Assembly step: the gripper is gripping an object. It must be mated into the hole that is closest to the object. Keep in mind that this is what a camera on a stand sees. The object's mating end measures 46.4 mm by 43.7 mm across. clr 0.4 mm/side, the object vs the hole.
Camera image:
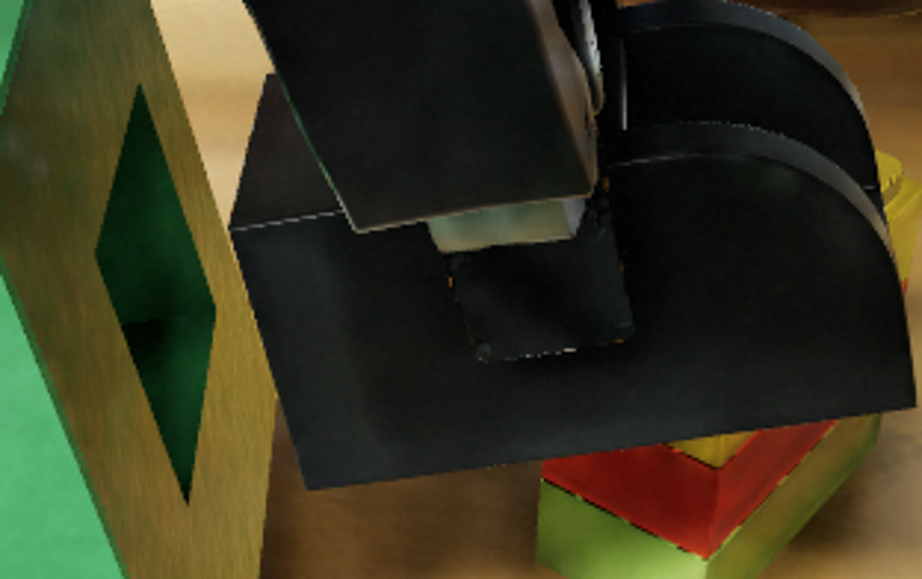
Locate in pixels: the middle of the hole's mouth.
(161, 285)
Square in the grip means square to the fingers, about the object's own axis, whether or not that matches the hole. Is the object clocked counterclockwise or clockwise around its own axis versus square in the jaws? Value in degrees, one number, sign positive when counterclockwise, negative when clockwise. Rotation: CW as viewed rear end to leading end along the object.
-5
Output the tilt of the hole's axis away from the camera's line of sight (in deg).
76°
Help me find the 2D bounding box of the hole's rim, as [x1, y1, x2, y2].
[94, 64, 216, 513]
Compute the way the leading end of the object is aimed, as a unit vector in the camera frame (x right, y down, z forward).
[-0.96, 0.13, 0.23]
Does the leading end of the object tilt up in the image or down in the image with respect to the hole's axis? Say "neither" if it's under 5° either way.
neither
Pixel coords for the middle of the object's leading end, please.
(282, 271)
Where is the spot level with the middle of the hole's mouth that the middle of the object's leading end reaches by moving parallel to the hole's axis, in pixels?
(161, 289)
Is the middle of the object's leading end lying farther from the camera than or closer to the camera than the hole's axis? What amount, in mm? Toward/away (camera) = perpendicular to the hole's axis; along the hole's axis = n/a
0 mm
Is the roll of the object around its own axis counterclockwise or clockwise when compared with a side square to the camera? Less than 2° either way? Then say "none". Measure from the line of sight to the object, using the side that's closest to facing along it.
Counterclockwise
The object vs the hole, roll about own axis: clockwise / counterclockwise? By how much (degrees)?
Clockwise, 3°
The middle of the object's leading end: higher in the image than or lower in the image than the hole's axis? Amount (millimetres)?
Lower, 1 mm
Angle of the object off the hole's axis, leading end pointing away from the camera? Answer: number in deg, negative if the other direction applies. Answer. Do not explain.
1
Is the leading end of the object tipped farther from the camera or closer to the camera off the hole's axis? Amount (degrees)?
Farther, 1°
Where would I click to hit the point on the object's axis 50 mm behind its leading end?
(640, 223)
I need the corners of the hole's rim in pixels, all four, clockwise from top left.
(134, 64), (216, 310), (189, 513), (94, 257)
